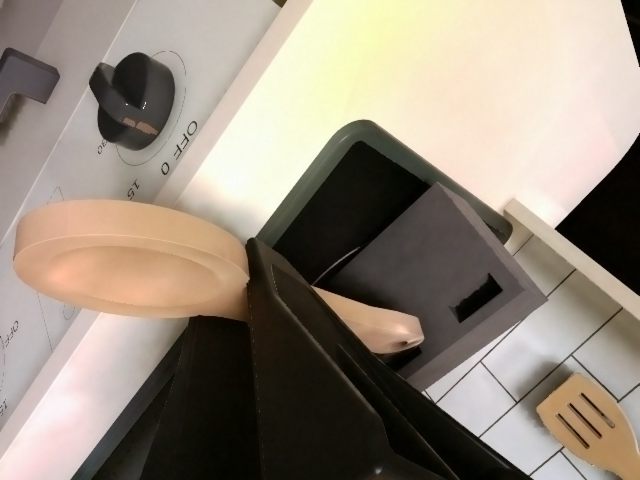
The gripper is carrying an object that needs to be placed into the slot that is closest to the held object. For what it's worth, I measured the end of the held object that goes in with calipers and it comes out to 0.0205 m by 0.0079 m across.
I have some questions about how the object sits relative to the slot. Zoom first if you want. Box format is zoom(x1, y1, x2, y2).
zoom(320, 260, 490, 430)
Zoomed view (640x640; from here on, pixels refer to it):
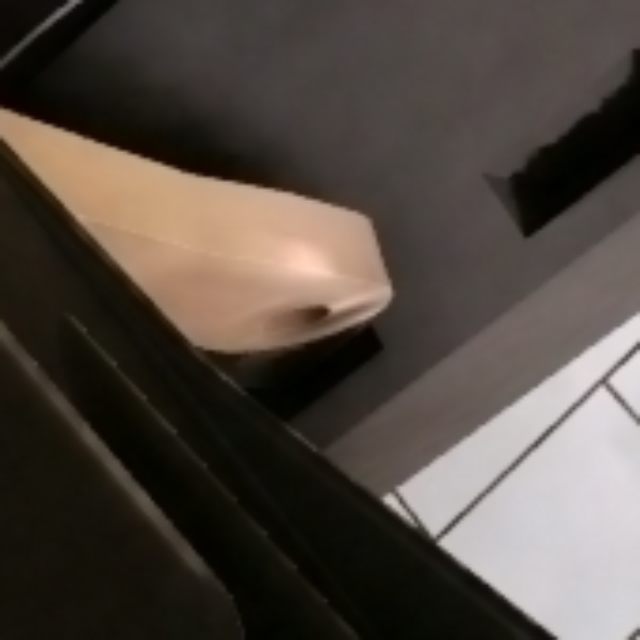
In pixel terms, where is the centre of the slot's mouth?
[293, 367]
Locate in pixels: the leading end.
[331, 295]
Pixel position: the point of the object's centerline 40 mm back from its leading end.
[129, 237]
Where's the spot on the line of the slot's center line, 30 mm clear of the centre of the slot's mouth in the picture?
[145, 360]
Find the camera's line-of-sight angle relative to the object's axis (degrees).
28 degrees
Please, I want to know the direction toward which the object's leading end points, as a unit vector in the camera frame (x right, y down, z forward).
[0.60, 0.28, 0.75]
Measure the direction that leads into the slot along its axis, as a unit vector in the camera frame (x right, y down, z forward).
[0.62, 0.20, 0.76]
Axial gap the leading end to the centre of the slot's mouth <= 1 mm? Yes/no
No
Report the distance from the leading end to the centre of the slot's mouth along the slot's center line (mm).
8.2 mm
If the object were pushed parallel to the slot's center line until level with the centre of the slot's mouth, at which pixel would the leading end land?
[367, 299]
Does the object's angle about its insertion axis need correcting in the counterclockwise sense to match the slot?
Yes.
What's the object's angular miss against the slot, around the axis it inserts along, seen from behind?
15 degrees clockwise
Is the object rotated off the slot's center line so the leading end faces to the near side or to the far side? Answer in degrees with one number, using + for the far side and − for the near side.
+1
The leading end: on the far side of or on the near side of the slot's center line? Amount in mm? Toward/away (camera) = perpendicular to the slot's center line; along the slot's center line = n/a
Near side, 9.0 mm
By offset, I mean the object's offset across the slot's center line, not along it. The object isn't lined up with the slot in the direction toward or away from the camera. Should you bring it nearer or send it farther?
Farther
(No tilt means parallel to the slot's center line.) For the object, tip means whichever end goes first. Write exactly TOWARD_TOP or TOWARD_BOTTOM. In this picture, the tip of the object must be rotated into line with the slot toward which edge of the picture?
TOWARD_TOP
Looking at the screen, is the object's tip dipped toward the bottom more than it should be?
Yes
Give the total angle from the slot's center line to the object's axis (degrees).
5 degrees
